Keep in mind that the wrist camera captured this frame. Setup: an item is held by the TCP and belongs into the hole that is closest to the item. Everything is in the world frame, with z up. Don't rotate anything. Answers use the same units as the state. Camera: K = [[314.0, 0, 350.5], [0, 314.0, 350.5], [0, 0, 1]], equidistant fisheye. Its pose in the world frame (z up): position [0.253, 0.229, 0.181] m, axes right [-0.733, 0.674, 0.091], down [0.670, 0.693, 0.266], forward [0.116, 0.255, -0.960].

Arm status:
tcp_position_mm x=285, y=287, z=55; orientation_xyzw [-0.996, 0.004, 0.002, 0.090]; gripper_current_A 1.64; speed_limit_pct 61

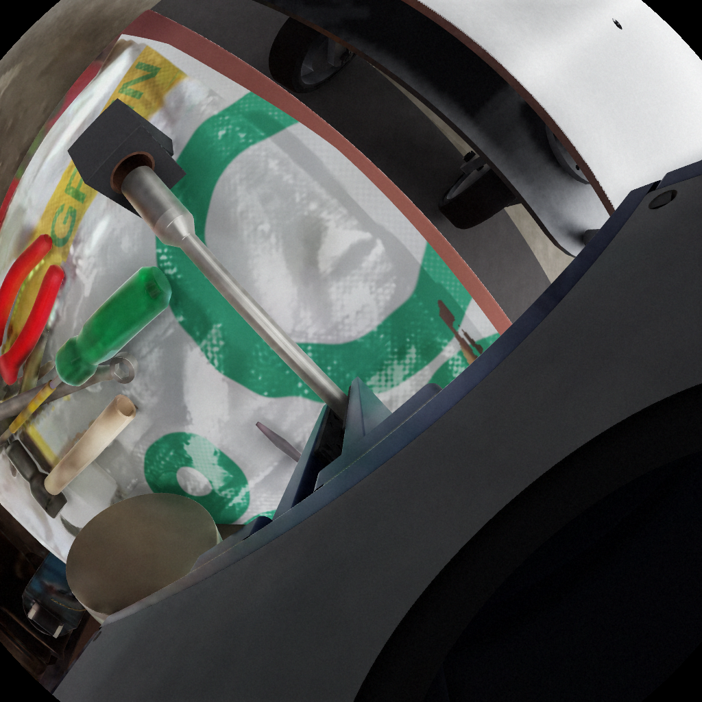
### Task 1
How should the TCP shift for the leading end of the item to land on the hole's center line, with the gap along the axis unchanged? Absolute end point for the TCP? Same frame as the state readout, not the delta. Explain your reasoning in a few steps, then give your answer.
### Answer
Now at x=285, y=287, z=55
Move by x=-1, y=0, z=2
x: 285 - 1 = 284
y: 287 + 0 = 287
z: 55 + 2 = 57
=> x=284, y=287, z=57
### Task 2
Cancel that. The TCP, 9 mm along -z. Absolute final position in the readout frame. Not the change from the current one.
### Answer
x=285, y=287, z=46
